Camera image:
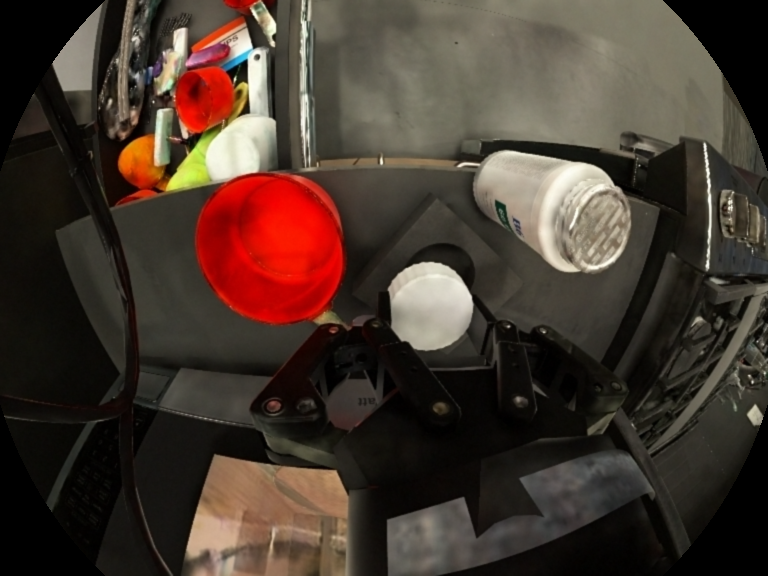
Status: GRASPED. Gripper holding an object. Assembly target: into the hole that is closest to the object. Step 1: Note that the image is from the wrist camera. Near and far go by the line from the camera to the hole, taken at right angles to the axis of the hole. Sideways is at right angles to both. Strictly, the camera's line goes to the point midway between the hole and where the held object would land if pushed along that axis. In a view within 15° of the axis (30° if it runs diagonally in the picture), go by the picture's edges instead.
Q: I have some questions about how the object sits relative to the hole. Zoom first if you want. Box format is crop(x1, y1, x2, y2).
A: crop(340, 180, 520, 360)
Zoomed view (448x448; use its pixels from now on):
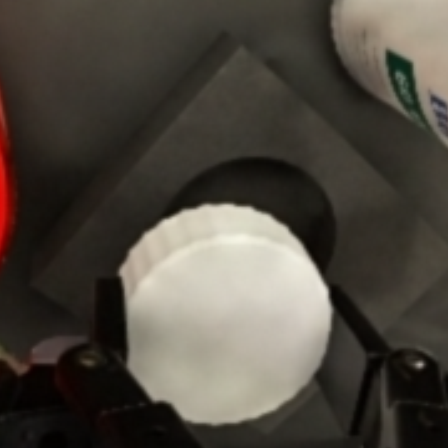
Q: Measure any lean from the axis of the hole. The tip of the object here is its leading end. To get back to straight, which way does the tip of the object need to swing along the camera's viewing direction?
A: Toward the camera
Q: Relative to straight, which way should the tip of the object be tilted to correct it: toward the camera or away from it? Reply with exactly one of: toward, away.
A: toward
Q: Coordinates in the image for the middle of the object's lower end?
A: (215,300)
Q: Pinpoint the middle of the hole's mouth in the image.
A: (247,245)
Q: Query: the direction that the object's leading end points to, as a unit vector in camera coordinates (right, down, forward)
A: [-0.03, -0.41, 0.91]
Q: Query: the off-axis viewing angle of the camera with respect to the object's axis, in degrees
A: 29
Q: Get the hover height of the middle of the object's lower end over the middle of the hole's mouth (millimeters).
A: 21.7
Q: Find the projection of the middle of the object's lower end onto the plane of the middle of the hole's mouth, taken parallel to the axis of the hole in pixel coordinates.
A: (201,258)
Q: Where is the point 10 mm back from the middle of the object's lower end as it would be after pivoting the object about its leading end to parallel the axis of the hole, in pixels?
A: (222,322)
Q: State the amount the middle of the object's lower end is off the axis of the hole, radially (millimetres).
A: 13.4
